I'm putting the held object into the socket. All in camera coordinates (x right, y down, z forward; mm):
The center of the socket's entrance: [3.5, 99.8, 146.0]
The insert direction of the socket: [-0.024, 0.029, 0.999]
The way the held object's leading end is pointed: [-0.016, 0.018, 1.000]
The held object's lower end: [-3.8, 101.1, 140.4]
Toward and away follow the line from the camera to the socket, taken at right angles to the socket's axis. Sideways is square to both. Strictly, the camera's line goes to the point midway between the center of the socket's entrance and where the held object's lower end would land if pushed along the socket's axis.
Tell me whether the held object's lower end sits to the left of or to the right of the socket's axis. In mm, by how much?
left, 7.5 mm
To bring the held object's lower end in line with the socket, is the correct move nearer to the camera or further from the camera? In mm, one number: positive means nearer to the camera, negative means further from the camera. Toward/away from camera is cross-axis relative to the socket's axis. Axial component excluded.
1.2
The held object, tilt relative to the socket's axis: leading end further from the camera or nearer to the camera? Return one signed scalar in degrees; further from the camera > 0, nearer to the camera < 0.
-0.6
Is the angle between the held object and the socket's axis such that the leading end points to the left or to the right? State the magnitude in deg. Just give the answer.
right, 0.5°
